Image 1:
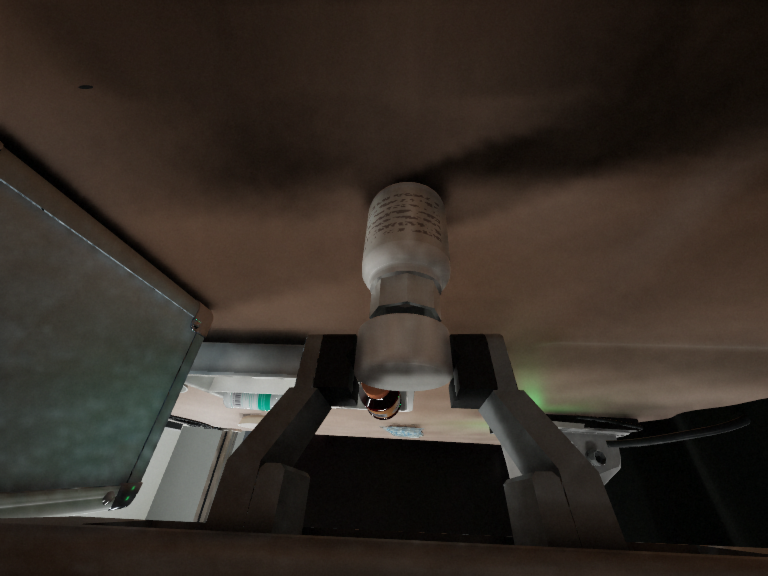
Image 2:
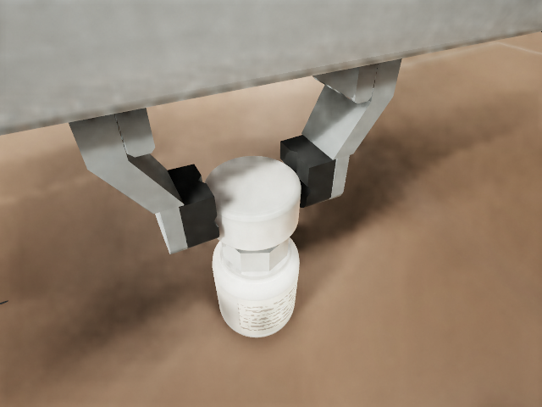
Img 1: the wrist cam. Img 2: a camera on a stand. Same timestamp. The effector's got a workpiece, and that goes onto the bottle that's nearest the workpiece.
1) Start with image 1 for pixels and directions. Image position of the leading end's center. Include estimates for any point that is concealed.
(403, 335)
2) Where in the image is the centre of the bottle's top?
(405, 319)
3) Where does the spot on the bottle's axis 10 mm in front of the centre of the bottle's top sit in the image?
(404, 347)
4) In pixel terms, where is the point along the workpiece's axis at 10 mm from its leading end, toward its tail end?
(402, 365)
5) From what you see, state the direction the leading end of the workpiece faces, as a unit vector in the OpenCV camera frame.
[0.05, -0.82, 0.57]
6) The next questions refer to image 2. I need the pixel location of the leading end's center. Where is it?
(253, 216)
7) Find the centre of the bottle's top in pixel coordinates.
(254, 226)
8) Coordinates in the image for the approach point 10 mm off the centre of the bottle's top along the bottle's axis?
(254, 205)
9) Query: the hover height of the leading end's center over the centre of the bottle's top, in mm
5.6
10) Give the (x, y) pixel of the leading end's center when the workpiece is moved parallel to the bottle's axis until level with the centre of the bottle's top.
(253, 227)
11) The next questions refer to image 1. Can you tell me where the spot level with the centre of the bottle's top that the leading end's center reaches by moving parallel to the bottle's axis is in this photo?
(403, 319)
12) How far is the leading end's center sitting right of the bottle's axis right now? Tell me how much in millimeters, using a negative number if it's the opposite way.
-0.5
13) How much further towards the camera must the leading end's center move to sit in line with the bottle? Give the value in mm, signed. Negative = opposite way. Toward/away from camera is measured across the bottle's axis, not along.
0.3
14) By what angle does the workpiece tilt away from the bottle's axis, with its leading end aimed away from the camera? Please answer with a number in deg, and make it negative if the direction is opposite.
2
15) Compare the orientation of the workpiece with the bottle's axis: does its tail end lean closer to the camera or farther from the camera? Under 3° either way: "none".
none
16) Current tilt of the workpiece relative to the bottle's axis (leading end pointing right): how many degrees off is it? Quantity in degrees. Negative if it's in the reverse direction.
-1
